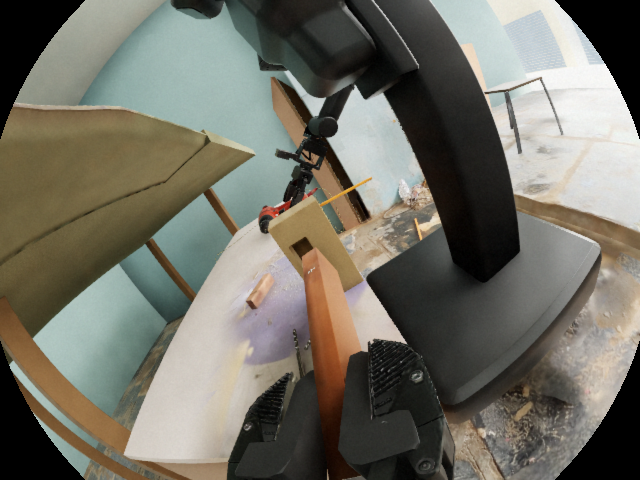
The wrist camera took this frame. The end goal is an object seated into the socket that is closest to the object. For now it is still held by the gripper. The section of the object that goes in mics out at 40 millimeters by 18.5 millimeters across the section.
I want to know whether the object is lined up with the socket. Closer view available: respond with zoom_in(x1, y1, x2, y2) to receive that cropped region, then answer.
zoom_in(220, 150, 440, 370)
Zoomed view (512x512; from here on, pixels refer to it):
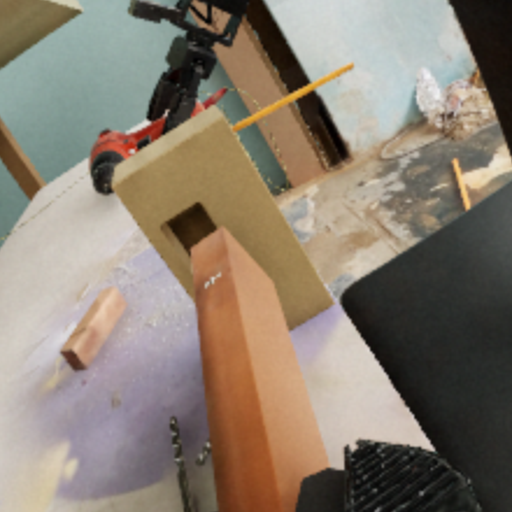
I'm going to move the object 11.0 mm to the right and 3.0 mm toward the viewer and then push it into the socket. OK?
No. That move goes the wrong way. Tilt the object's back end 3.6° to the right and 7.5° toward the viewer, pivoting on its leading end. Roll it 6.9° clockwise, as seen from its back end. Move the object 11.0 mm to the left and 3.0 mm toward the viewer. Then slide it straight in.
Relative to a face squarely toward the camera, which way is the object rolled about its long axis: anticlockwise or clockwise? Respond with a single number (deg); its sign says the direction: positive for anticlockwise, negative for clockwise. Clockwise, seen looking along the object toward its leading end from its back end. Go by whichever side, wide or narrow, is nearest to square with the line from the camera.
+26.3
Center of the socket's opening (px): (203, 249)
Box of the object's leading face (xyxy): [189, 225, 274, 304]
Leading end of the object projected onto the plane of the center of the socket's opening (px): (226, 248)
